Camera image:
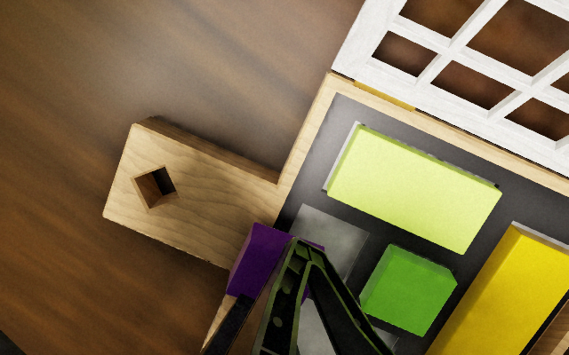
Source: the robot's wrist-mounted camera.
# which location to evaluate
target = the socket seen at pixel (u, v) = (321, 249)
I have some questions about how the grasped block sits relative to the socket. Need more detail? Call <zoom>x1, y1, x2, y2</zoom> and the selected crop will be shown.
<zoom>170, 95, 430, 355</zoom>
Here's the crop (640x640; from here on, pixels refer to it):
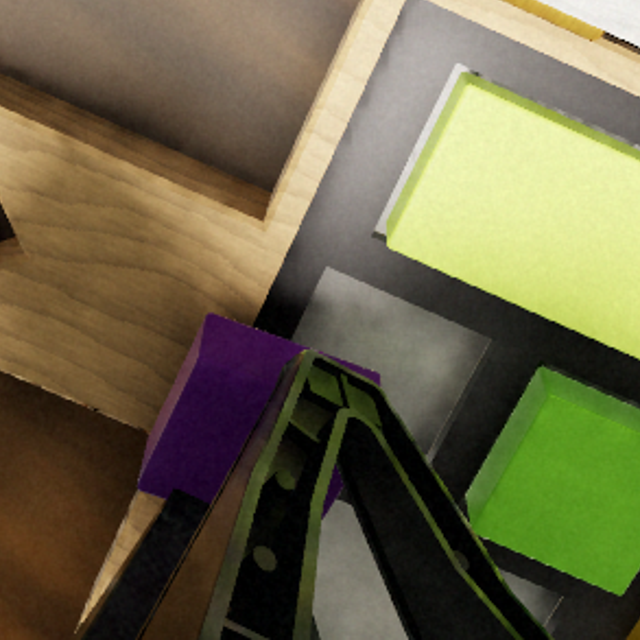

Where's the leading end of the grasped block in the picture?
(261, 405)

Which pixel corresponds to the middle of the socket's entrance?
(372, 381)

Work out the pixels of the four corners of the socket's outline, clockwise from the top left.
(325, 265), (498, 341), (416, 490), (251, 420)

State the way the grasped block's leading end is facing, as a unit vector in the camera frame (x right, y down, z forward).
[0.06, -0.52, 0.85]

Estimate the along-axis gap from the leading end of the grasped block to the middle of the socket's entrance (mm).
13.5 mm

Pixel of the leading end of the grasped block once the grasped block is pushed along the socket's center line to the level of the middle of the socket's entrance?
(269, 366)

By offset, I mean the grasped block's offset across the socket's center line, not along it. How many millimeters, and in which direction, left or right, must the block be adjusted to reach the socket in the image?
16.7 mm, right

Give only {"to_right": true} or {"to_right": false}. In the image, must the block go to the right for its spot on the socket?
{"to_right": true}

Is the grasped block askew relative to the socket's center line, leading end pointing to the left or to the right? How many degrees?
Left, 2°

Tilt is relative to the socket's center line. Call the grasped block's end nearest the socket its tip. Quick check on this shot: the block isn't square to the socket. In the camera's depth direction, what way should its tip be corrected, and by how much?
Away from the camera, 14°

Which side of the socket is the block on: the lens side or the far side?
the lens side

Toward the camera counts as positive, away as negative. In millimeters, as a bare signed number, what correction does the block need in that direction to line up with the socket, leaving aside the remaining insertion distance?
-0.7

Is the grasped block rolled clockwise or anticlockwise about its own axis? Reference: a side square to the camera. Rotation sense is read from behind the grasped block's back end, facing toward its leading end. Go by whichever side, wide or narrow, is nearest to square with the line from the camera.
Clockwise

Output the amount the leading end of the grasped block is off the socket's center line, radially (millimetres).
16.7 mm
